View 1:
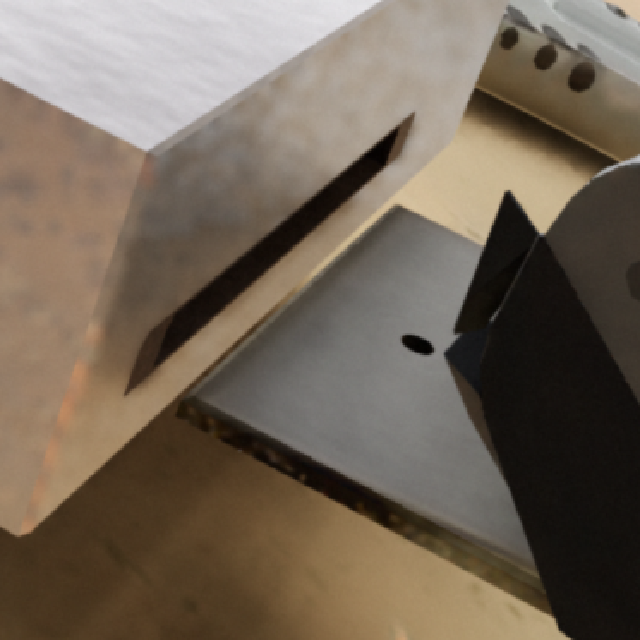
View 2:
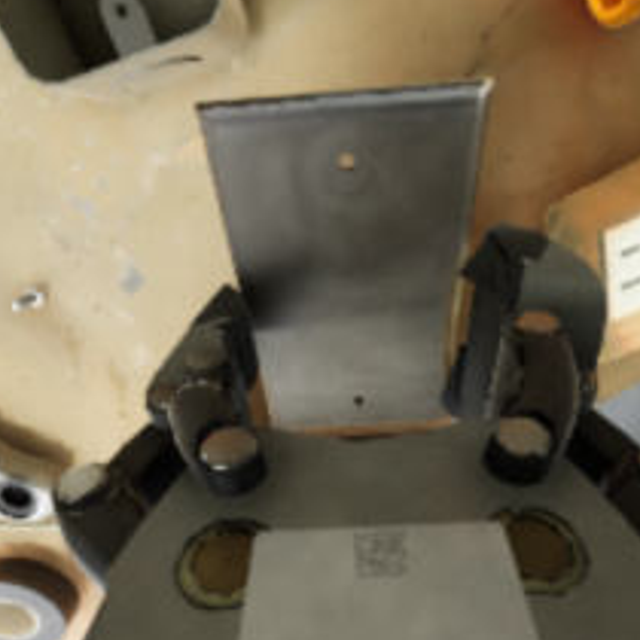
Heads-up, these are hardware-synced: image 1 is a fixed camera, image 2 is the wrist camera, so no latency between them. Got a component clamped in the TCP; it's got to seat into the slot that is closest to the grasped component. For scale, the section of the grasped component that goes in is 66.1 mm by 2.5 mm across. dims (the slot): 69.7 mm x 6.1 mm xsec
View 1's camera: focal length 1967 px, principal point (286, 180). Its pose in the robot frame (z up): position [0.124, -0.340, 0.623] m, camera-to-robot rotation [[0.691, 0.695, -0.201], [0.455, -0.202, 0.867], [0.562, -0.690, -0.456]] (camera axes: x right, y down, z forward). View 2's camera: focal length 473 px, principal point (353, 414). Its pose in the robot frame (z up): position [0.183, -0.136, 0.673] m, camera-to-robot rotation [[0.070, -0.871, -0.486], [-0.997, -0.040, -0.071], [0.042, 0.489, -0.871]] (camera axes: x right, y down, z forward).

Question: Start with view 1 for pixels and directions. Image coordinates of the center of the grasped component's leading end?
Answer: (298, 293)

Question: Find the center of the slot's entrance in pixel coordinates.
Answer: (293, 230)

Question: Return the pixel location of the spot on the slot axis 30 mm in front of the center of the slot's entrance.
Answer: (533, 350)

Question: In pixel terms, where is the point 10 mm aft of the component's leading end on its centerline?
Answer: (377, 333)

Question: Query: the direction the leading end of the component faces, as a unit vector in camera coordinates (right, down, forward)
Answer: [-0.87, -0.44, 0.23]

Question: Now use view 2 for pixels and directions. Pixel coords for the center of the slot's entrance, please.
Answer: (352, 442)

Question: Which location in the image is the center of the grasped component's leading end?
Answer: (359, 425)

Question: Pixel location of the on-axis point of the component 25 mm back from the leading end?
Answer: (357, 377)

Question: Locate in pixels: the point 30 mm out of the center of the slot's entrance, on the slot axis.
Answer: (349, 385)

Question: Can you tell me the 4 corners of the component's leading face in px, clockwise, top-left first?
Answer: (275, 427), (442, 418), (443, 422), (274, 432)

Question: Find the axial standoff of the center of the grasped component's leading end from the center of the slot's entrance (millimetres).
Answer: 3.8

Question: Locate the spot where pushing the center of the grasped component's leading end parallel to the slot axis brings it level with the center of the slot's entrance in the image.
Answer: (359, 431)

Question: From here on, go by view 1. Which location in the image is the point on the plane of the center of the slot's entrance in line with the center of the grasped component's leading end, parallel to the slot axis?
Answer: (269, 278)

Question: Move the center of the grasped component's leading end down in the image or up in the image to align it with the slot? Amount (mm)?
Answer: 6.0 mm up

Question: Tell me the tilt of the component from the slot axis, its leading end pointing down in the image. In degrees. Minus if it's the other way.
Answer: 0

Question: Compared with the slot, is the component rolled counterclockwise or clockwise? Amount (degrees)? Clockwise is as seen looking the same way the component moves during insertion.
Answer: 1° clockwise

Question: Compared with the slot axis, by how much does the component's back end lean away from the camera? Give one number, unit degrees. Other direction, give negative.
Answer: 0

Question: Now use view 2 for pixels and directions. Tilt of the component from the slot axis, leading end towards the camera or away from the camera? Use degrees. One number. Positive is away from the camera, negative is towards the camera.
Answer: 0
